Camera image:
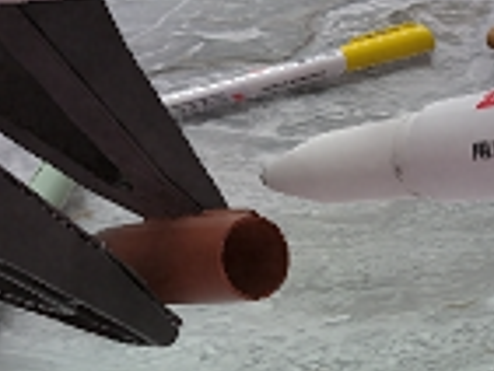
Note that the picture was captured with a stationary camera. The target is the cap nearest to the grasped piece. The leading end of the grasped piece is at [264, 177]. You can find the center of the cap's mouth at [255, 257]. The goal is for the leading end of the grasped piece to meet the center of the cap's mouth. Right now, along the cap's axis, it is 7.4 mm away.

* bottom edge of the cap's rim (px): [258, 295]
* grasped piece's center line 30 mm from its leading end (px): [435, 153]
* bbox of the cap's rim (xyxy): [222, 219, 286, 295]
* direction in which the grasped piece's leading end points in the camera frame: [-0.57, 0.05, 0.82]
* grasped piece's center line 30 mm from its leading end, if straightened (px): [432, 152]
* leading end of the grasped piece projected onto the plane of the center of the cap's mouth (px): [231, 182]

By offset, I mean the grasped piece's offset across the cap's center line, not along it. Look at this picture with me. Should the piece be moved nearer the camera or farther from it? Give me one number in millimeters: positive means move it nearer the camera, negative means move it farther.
-2.3 mm

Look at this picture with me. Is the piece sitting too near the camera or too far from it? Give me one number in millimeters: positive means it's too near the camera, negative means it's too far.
+2.3 mm
